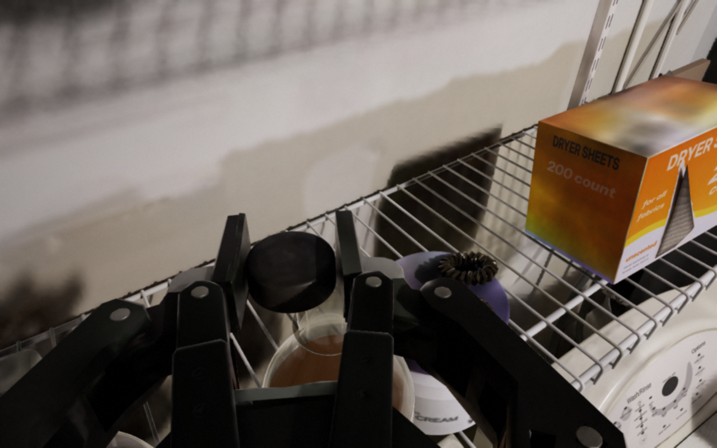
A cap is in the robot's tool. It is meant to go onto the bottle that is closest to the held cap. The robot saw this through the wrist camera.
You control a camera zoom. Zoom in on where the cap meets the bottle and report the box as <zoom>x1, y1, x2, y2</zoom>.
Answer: <zoom>200, 180, 450, 430</zoom>
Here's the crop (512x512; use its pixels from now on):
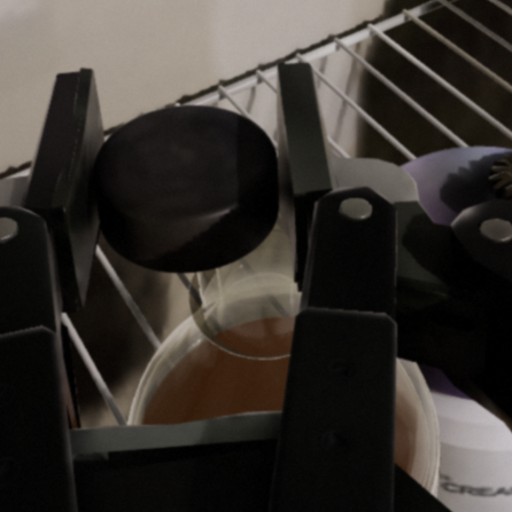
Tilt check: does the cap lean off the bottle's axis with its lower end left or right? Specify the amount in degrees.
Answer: Left, 3.1°
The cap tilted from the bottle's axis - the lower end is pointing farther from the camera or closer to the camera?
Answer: Closer
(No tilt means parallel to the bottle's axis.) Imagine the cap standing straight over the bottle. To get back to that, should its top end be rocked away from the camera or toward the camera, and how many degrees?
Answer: Toward the camera, 3.1 degrees.
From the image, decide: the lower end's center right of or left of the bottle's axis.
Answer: Left
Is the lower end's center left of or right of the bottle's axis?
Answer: Left
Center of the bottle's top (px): (263, 245)
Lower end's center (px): (190, 208)
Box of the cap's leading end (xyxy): [99, 151, 278, 274]
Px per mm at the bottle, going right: 5.6
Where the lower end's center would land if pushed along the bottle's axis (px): (196, 248)
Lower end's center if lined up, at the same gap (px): (259, 205)
